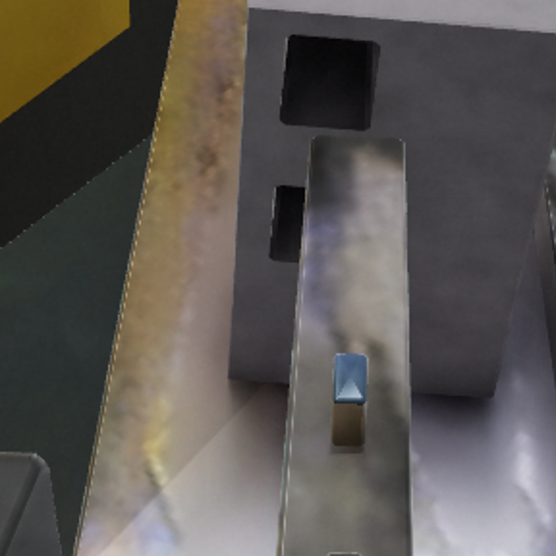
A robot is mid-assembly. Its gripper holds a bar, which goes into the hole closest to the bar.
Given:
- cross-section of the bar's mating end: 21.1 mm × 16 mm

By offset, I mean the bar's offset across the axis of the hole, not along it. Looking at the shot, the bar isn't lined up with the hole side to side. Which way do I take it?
Left
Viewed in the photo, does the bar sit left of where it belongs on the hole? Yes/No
No
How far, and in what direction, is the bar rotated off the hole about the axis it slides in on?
3.7 degrees counterclockwise
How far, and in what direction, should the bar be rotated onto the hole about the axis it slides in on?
3.7 degrees clockwise
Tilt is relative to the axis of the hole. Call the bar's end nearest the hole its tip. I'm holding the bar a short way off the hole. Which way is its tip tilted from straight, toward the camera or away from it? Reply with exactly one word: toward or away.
away
